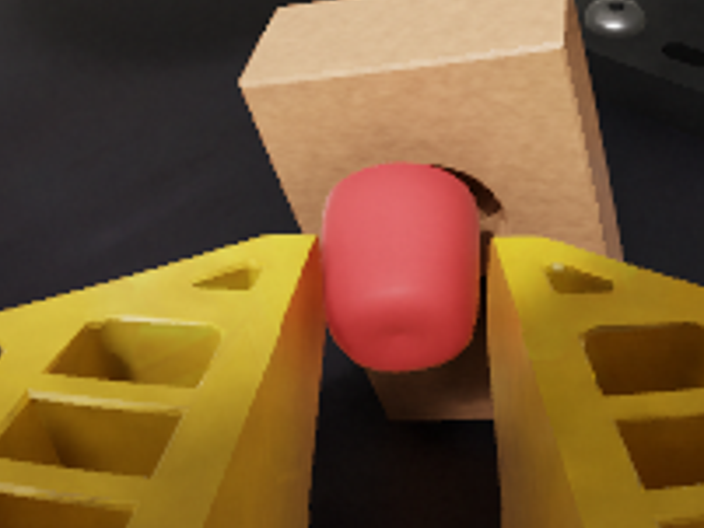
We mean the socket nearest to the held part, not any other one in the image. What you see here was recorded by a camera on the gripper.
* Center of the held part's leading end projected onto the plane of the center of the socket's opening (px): [404, 199]
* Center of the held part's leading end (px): [401, 212]
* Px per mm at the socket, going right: 9.2

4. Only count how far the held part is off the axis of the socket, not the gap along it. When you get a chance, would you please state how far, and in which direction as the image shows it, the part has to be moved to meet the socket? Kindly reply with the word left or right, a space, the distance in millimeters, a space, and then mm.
right 2.8 mm

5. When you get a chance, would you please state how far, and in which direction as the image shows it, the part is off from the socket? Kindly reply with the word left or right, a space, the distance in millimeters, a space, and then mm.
left 2.8 mm
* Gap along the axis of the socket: 2.1 mm

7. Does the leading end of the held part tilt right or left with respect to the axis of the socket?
Left

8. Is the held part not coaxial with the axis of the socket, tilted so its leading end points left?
Yes
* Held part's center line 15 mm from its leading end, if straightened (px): [374, 319]

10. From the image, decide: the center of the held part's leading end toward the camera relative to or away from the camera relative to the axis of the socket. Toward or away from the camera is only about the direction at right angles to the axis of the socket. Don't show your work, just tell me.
Toward

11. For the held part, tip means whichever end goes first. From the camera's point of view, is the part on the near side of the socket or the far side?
The near side.
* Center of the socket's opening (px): [424, 228]
